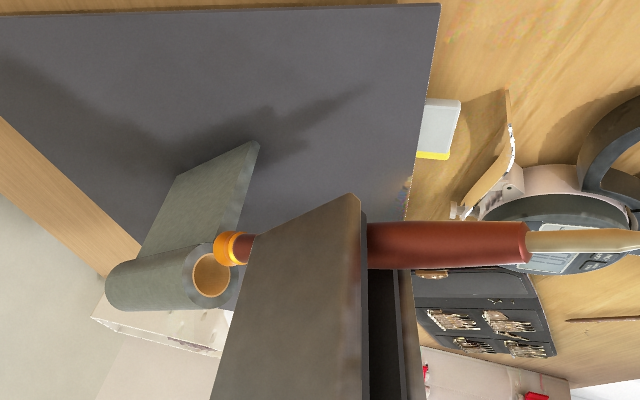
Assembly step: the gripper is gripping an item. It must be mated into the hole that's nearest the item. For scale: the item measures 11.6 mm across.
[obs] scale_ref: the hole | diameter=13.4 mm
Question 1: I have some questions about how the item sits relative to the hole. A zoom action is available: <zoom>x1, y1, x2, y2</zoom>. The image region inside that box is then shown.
<zoom>120, 180, 270, 330</zoom>
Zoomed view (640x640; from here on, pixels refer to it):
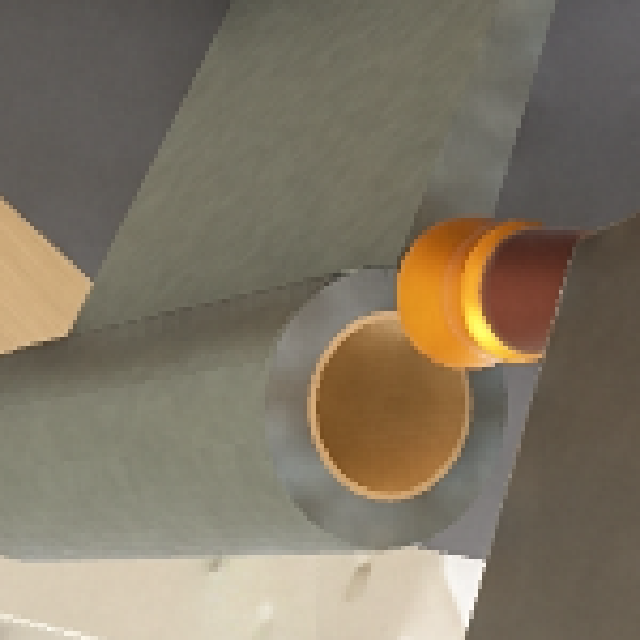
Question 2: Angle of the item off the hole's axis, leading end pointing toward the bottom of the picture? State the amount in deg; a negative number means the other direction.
-6
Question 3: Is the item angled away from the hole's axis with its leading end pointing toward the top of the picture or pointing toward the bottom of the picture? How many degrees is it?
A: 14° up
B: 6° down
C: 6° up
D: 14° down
C
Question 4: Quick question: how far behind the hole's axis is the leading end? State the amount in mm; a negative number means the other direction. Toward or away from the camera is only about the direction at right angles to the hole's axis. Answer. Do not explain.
+3.0
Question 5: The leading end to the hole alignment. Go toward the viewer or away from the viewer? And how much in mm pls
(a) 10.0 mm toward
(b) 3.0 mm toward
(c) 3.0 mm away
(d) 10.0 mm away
b
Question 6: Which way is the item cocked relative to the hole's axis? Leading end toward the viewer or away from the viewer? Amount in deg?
6° away
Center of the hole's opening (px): (393, 404)
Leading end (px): (460, 292)
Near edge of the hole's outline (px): (316, 419)
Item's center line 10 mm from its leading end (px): (531, 290)
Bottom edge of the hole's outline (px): (404, 491)
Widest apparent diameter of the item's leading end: 150 px
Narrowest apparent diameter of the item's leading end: 131 px
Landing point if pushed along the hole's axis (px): (412, 301)
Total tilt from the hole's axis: 8°
